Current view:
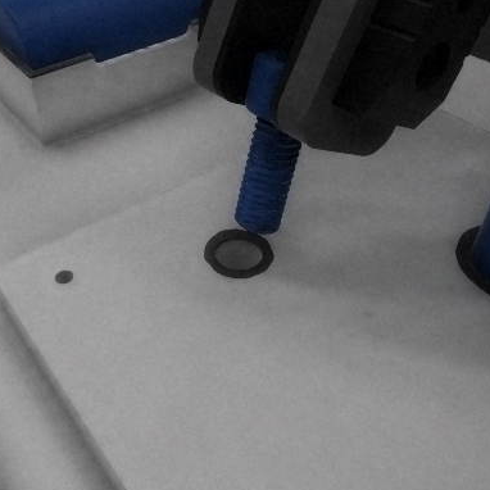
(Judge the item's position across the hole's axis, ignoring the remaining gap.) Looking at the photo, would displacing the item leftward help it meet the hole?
Yes

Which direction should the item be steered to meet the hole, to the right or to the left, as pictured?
It should be steered to the left.

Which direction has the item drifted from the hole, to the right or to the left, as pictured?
It has drifted to the right.

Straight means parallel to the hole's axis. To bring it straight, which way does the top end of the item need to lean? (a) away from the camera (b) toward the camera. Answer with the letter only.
b

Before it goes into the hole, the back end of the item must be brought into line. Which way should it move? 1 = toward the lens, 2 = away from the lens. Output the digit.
1

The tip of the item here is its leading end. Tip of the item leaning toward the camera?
Yes

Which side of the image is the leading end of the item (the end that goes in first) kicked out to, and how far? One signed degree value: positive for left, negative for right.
8°
